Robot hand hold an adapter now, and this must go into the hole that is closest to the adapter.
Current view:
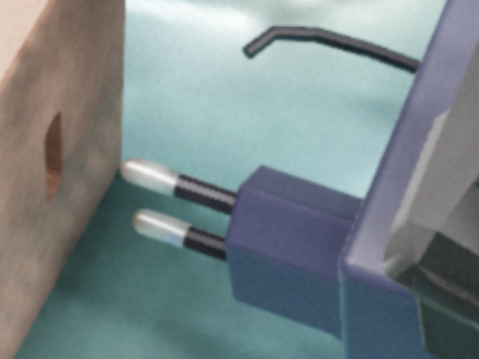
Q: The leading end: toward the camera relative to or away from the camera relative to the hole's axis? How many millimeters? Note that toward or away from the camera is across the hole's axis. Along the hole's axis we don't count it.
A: Away, 4.6 mm

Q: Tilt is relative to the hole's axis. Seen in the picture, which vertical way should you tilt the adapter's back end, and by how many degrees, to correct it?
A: Down, 4°

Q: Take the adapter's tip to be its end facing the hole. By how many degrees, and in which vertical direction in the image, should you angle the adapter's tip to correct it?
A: 4° up

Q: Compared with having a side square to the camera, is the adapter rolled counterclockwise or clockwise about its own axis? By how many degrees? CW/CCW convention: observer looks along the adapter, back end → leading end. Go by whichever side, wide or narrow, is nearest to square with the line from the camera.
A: Clockwise, 21°

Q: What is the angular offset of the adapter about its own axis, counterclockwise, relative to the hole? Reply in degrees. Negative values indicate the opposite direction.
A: 5

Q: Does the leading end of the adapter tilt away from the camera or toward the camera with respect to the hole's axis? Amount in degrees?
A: Away, 3°

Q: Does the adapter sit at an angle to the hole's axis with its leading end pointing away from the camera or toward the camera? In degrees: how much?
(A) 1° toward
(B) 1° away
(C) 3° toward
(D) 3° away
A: D

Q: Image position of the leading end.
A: (127, 192)

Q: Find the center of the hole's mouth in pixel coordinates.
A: (53, 158)

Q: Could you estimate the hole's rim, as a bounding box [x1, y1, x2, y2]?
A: [44, 111, 62, 203]

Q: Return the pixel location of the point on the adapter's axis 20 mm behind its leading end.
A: (250, 234)

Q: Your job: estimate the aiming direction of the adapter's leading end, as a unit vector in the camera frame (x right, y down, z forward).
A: [-0.93, -0.31, 0.21]

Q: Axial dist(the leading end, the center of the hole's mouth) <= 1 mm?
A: No

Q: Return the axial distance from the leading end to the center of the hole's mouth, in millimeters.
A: 11.5 mm

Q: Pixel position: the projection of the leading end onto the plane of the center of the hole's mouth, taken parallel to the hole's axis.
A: (59, 162)
